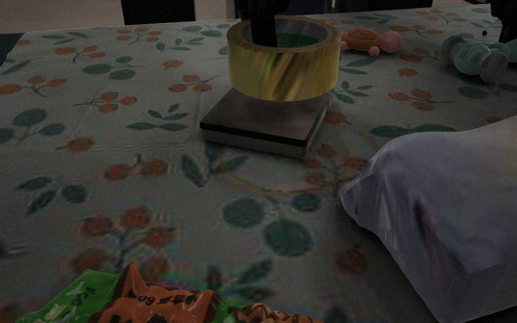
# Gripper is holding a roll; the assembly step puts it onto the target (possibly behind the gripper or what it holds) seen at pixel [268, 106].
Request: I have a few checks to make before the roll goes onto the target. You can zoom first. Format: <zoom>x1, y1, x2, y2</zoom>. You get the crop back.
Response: <zoom>150, 0, 400, 250</zoom>
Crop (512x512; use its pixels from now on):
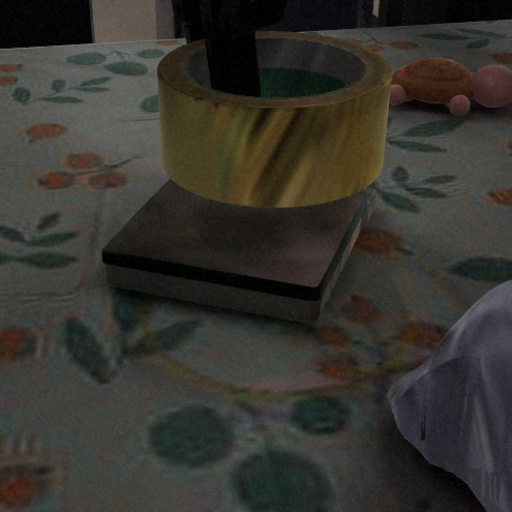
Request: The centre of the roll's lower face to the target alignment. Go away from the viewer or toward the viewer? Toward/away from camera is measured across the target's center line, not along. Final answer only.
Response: Toward
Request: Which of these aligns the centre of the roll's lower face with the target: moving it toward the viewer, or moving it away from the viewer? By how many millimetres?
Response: 15.5 mm toward
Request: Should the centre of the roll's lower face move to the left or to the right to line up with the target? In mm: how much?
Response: 12.6 mm left
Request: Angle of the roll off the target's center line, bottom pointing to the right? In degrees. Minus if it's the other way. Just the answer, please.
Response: 0.4
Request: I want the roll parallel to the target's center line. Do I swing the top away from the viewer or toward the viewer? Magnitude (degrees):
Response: 0.8° away
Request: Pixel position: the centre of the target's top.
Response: (242, 218)
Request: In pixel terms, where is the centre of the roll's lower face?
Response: (271, 158)
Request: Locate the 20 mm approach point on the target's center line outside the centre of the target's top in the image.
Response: (242, 178)
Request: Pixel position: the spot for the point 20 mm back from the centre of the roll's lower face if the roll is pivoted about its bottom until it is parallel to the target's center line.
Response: (272, 115)
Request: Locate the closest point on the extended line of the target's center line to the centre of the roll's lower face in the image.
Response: (243, 171)
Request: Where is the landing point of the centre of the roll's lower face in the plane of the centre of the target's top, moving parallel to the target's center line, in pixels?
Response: (270, 204)
